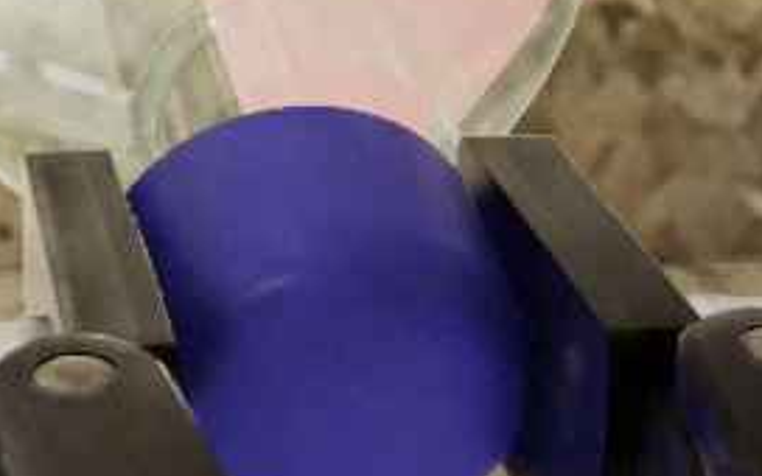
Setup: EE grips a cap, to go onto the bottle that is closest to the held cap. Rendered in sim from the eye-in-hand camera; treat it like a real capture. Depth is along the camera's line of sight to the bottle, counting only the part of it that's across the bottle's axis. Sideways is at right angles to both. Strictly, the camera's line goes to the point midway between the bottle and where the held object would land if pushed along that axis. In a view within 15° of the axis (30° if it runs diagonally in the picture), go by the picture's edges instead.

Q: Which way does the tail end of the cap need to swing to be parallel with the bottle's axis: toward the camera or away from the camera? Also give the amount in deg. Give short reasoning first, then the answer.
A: Leading end at x=287, y=262
20 mm back along its center line: x=338, y=428
If it were straight, that would be at x=331, y=388
The difference has a component of 42.7 px away from the camera
At about 11.83 px/mm, that's 42.7 / 11.83 = 3.6 mm
Its tail end leans asin(3.6 / 20) = 10° that way, so its leading end points toward the camera
So: 10 degrees toward

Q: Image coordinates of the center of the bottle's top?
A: x=323, y=202

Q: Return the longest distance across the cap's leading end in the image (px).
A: 386

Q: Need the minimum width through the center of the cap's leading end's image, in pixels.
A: 299

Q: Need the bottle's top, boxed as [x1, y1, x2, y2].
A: [174, 63, 475, 333]

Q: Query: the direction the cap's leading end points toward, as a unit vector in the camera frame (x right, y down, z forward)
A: [-0.02, -0.52, 0.85]

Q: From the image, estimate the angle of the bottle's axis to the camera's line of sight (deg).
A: 27

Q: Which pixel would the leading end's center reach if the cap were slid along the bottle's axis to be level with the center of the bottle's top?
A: x=270, y=216

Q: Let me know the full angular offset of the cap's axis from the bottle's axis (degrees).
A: 11
